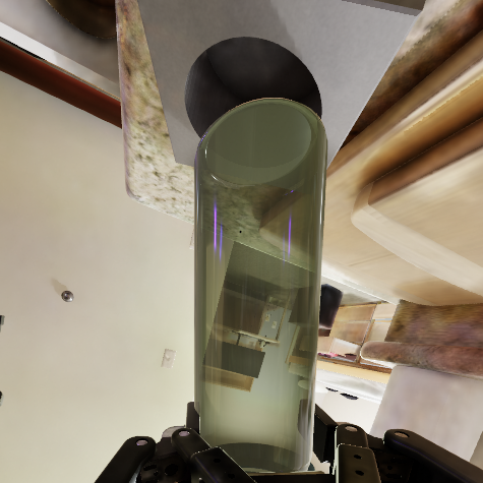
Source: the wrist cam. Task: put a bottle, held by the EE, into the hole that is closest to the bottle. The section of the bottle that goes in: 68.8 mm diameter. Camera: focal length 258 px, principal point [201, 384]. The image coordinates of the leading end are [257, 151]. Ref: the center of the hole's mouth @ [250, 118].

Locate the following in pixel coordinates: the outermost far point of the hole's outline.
[240, 165]

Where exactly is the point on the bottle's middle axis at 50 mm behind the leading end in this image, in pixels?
[255, 248]

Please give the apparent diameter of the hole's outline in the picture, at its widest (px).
143 px

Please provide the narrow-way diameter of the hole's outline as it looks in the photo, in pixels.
125 px

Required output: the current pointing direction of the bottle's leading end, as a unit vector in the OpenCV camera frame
[0.00, -0.99, -0.11]

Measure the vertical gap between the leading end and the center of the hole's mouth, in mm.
11 mm

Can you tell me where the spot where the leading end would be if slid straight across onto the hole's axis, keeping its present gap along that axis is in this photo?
[244, 141]

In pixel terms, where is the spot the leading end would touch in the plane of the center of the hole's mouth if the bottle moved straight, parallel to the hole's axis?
[263, 129]

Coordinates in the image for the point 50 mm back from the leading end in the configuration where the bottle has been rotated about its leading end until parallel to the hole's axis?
[232, 247]

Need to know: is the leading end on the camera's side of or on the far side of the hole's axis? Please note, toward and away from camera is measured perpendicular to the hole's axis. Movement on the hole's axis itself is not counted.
Far side

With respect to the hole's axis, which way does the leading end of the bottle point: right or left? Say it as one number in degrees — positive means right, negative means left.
-14

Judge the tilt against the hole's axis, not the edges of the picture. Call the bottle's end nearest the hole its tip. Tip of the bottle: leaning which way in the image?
Left

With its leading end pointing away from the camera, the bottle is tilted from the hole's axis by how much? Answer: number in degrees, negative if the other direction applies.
3
